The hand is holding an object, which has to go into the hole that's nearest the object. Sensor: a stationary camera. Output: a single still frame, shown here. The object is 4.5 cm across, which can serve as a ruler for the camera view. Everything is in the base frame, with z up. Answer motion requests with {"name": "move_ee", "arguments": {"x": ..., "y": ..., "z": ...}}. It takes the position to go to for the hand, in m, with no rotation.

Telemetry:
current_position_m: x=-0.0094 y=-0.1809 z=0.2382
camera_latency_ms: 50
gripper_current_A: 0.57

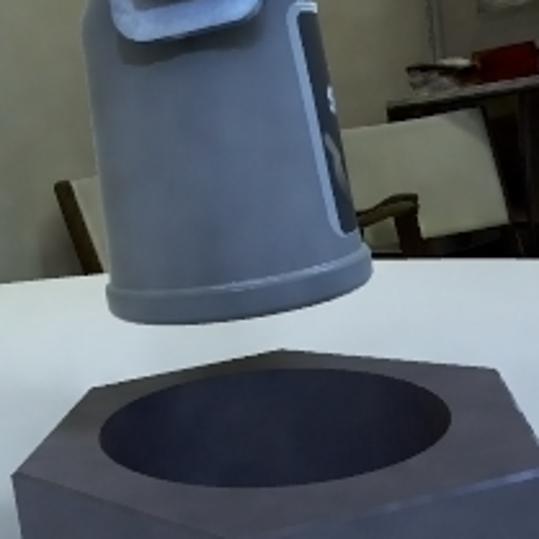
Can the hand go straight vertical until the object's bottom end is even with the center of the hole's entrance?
{"name": "move_ee", "arguments": {"x": -0.0094, "y": -0.1809, "z": 0.2241}}
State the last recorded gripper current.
0.57 A
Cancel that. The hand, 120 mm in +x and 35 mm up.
{"name": "move_ee", "arguments": {"x": 0.1106, "y": -0.1809, "z": 0.2732}}
